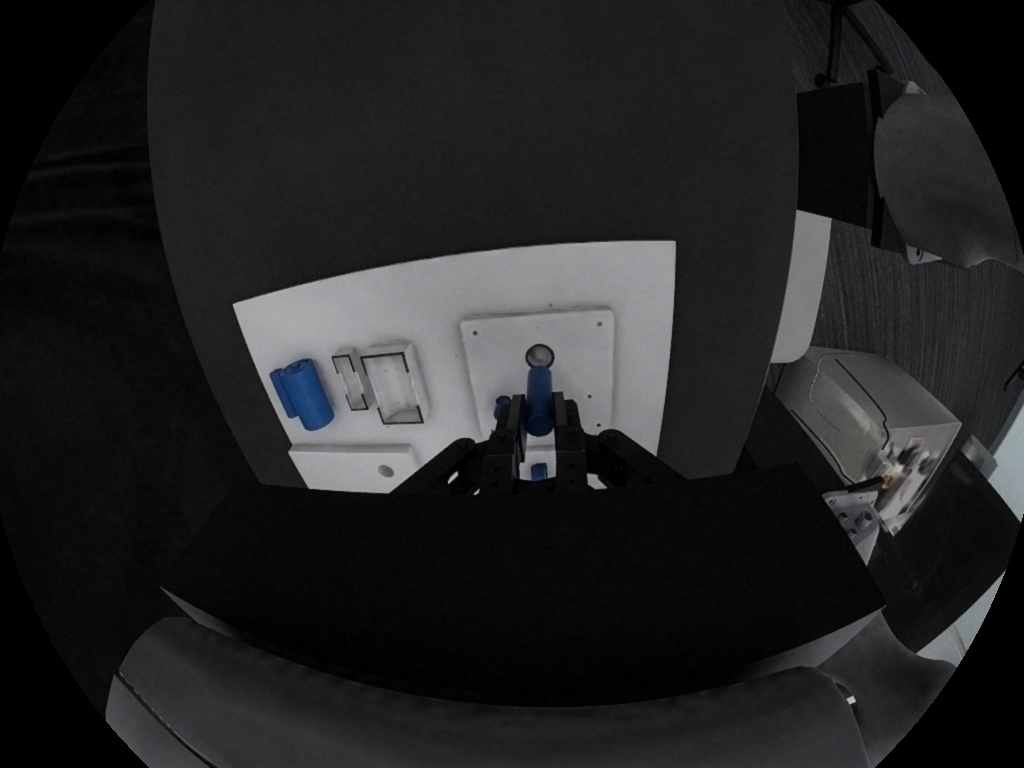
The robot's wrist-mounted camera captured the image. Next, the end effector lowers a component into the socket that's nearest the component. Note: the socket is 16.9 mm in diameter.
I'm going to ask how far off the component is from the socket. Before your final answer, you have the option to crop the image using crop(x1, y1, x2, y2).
crop(440, 310, 600, 470)
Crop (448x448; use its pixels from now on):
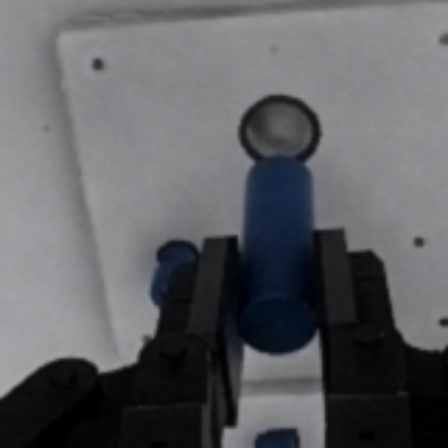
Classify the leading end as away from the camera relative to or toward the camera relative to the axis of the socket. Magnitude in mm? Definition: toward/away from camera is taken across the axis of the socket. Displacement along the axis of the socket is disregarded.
Toward, 5.2 mm
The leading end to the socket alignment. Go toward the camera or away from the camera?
Away
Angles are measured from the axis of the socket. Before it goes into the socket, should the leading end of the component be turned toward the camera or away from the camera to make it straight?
away
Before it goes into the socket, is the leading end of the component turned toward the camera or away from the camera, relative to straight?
toward
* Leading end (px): (279, 183)
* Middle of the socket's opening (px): (279, 132)
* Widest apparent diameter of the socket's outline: 64 px
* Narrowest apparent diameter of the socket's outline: 57 px
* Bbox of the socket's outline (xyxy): [247, 103, 311, 160]
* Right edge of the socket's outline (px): (312, 132)
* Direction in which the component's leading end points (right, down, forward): [0.07, -0.58, 0.81]
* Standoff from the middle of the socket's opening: 36.4 mm
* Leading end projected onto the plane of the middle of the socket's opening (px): (279, 115)
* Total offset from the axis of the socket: 5.2 mm
